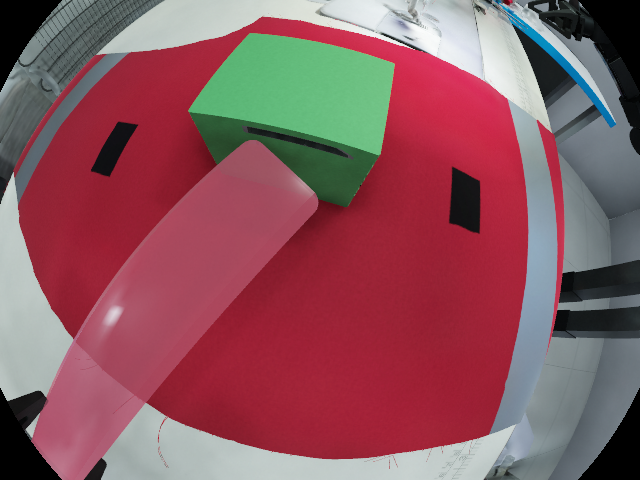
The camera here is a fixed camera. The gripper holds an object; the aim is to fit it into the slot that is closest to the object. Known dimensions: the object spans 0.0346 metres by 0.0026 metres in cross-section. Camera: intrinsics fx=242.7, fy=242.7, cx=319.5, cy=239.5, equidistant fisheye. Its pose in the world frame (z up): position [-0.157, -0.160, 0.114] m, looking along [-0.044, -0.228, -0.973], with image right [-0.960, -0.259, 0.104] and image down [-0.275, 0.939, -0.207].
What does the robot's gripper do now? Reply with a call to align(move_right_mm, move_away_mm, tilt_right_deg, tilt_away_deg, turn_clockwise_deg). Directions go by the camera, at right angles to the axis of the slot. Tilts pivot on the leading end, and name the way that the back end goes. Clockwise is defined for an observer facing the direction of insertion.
align(-0.4, -7.0, 26, -1, -11)
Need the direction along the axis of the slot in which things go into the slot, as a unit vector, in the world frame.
[0.00, -1.00, 0.00]
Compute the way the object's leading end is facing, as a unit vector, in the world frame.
[-0.43, -0.90, -0.06]
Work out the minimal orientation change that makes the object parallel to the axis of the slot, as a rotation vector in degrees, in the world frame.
[-4, 0, 25]
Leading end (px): (287, 168)
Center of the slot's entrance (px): (296, 140)
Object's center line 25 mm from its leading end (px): (233, 219)
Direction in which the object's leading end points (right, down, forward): [0.64, -0.72, 0.29]
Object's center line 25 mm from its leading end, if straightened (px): (263, 236)
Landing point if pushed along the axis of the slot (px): (293, 150)
